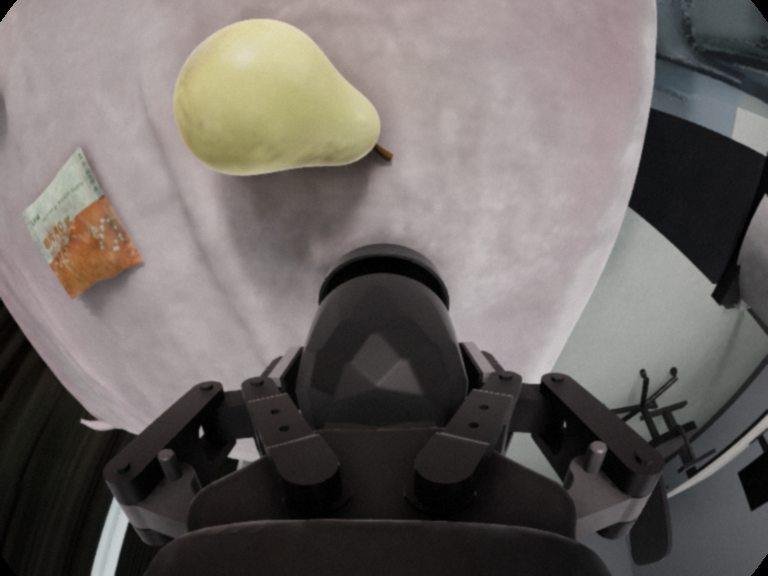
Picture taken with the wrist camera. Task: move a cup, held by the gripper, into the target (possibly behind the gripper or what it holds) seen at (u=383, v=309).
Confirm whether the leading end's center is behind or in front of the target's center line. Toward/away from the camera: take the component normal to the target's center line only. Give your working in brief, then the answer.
Leading end at [382, 340], target at [383, 309]
Gap along the axis ≈ 34.8 mm
Pushed straight in, it lands at [383, 298]
Its miss has a component of 11.1 px toward the viewer
Scale that way ≈ 1.23 px/mm
Offset = 11.1 / 1.23 = 9.0 mm
Answer: in front
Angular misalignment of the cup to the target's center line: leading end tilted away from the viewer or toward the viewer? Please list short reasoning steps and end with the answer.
If it were straight, the cup would be seen about 47° from end-on
It's seen about 32° from end-on
Its rear end leans 47 - 32 = 15° toward the viewer, so its leading end points away from the viewer
Answer: away
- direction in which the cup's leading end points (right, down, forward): [0.00, -0.38, 0.92]
